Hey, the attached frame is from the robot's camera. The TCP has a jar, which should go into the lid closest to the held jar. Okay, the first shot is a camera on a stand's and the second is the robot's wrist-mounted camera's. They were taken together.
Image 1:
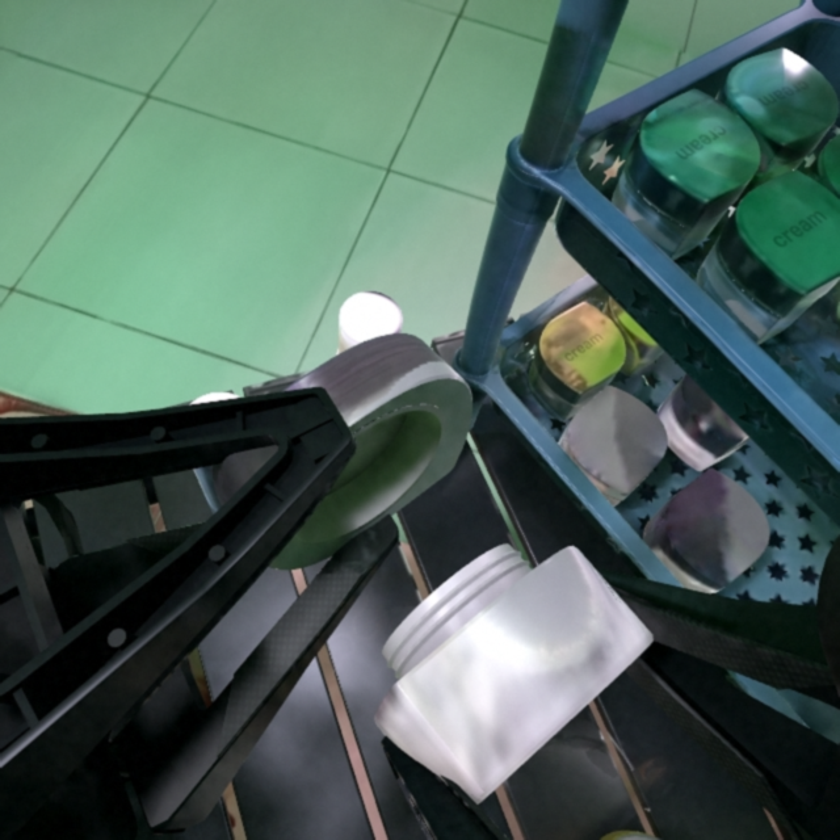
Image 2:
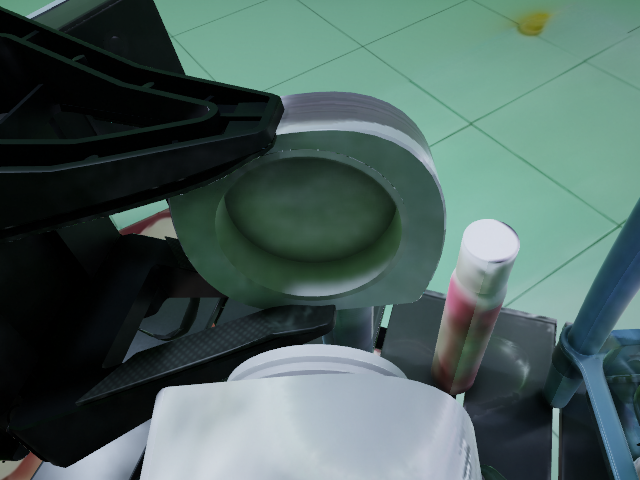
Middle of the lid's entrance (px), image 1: (370, 479)
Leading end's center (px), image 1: (448, 600)
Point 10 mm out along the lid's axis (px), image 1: (399, 514)
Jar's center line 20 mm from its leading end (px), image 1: (510, 676)
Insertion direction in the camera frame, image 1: [-0.61, -0.67, 0.42]
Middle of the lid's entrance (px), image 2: (308, 235)
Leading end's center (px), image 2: (318, 395)
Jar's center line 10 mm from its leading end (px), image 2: (317, 446)
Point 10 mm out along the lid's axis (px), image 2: (305, 270)
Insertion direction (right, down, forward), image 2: [0.03, -0.68, 0.73]
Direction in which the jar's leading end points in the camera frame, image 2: [0.01, -0.72, 0.70]
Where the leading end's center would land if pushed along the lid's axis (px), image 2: (321, 297)
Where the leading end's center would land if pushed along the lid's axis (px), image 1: (379, 515)

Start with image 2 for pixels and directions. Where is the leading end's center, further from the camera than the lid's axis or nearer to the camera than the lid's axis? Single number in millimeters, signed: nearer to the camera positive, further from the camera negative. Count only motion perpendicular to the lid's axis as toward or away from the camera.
-19

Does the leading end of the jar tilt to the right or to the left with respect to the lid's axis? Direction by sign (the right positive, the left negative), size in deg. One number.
-1

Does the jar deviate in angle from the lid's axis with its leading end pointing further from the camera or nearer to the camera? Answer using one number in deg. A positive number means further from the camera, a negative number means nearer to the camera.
-3

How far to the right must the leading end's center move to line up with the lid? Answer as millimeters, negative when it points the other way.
-4

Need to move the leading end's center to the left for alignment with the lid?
Yes
